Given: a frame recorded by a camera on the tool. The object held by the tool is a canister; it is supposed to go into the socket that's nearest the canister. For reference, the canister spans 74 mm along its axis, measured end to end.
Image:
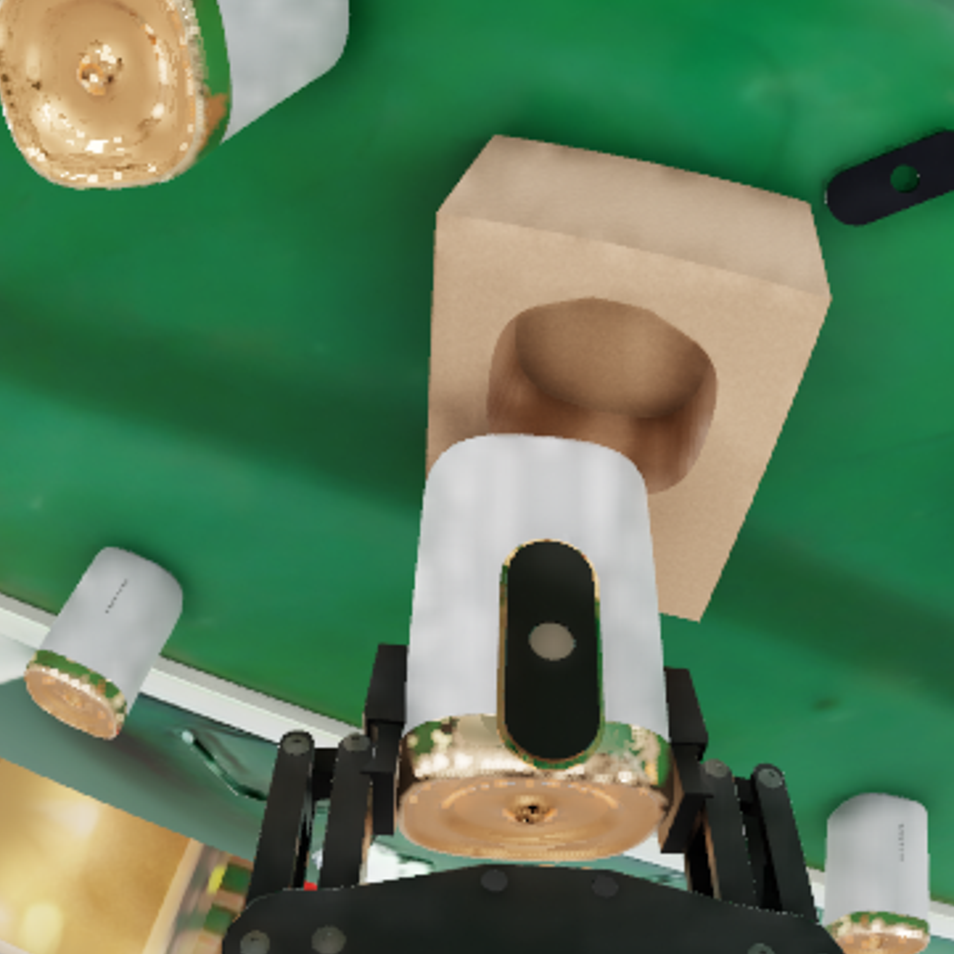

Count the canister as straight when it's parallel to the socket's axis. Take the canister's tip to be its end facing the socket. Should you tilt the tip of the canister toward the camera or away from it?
away

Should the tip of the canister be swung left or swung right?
It should be swung right.

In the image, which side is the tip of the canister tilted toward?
Left

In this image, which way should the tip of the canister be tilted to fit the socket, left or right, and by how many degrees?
Right, 12 degrees

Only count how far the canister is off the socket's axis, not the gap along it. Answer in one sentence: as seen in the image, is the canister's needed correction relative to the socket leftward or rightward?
Its needed correction is rightward.

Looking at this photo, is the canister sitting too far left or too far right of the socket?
It's sitting too far left.

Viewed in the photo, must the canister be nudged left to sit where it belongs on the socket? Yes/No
No

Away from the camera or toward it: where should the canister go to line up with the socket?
Toward it

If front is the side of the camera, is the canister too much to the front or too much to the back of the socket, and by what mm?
Too much to the back, 18 mm.

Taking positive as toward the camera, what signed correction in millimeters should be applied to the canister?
+18 mm
